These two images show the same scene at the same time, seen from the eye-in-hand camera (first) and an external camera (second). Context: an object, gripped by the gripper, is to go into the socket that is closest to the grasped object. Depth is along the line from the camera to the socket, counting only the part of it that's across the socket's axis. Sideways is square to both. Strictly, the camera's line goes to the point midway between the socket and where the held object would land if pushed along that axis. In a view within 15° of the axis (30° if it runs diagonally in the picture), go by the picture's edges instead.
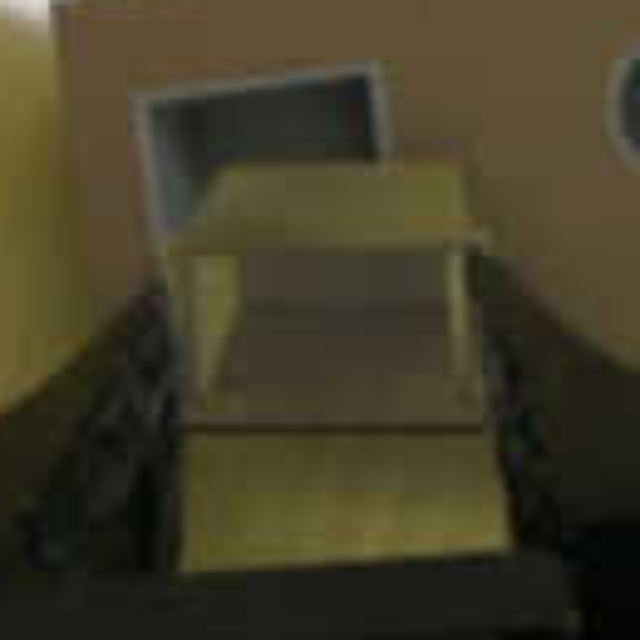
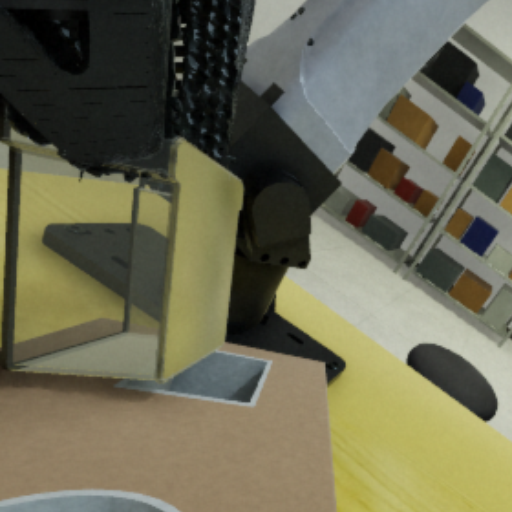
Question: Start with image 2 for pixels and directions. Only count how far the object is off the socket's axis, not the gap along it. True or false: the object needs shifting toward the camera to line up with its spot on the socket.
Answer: False
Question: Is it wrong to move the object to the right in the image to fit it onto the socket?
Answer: No
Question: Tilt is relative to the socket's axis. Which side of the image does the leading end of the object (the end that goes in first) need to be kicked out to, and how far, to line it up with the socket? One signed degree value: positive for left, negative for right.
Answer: 8°
